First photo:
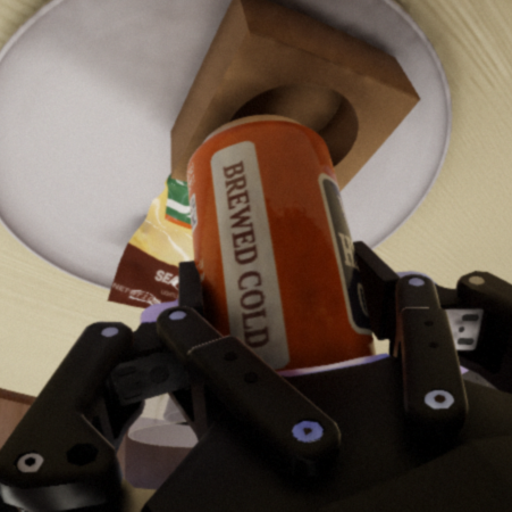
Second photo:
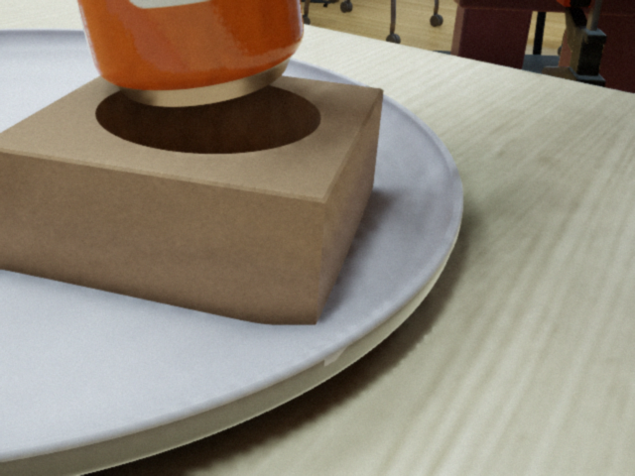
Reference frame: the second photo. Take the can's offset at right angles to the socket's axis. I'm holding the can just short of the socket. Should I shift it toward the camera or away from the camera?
I should shift it toward the camera.
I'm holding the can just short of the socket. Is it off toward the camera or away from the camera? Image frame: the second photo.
It's off away from the camera.
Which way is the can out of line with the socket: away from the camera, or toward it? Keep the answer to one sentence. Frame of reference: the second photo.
It is out of line away from the camera.
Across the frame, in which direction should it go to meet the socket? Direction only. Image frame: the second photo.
right
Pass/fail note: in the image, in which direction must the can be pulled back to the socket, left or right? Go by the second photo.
Right
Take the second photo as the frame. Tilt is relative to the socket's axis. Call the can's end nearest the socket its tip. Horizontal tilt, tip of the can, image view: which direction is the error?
Right
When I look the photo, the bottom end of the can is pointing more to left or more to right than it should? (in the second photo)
right
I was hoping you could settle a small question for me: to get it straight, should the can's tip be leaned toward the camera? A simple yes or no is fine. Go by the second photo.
Yes
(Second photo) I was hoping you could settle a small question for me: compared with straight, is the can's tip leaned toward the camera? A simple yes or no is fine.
No
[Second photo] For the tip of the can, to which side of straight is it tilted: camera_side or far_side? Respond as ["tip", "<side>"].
["tip", "far_side"]
